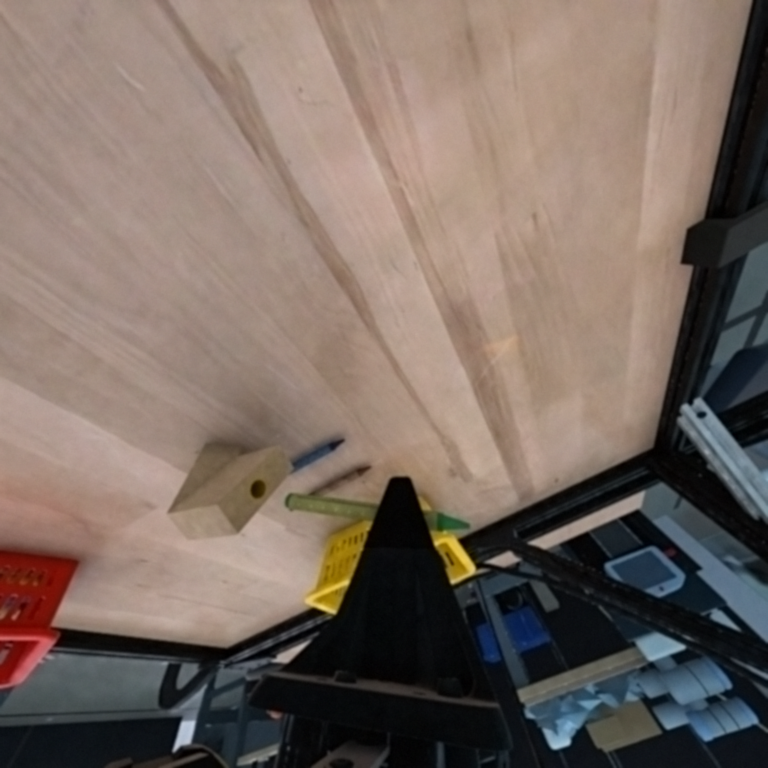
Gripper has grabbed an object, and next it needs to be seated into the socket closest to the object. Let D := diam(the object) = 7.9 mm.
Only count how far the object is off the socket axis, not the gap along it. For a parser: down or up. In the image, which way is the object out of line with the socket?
down
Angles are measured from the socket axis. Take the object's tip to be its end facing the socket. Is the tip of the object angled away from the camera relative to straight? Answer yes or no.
no
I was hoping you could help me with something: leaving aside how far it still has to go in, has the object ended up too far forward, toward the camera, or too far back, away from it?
forward
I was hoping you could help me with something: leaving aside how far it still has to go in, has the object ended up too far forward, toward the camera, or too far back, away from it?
forward
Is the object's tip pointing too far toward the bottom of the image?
No
